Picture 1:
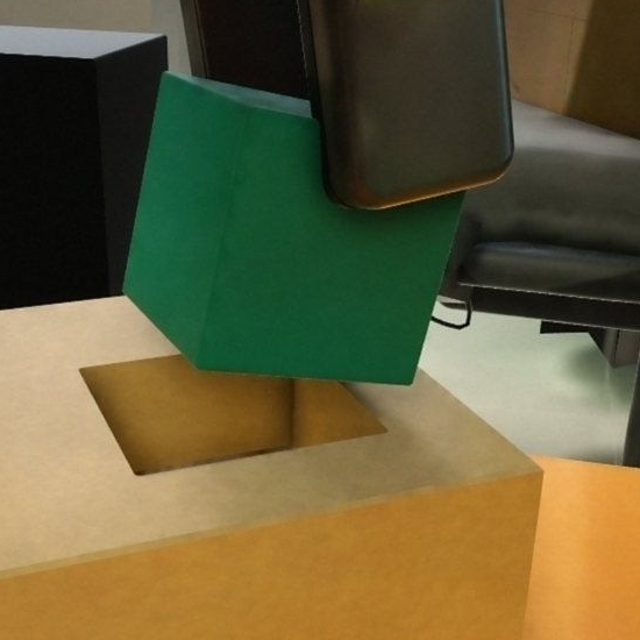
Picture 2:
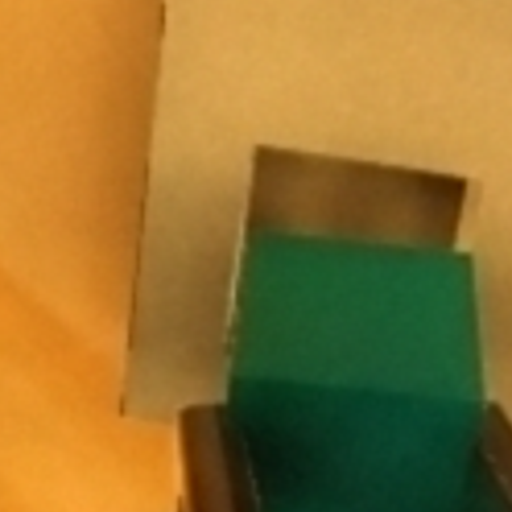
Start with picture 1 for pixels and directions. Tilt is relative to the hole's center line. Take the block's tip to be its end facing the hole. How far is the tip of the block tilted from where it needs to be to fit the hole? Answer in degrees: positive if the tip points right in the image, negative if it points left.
-12°
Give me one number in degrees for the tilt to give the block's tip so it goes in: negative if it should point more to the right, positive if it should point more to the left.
-12°
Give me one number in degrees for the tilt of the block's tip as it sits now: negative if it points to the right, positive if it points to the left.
+12°
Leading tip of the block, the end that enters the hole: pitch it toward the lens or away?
Away
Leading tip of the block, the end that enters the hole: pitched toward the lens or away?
Toward the lens
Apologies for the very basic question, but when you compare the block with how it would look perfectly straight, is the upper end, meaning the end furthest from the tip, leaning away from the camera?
Yes
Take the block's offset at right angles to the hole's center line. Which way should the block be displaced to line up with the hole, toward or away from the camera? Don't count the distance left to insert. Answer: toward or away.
toward
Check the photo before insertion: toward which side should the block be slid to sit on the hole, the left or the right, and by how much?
The left, 4.8 mm
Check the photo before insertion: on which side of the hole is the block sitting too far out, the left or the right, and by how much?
The right, 4.8 mm
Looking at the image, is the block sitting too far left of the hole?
No
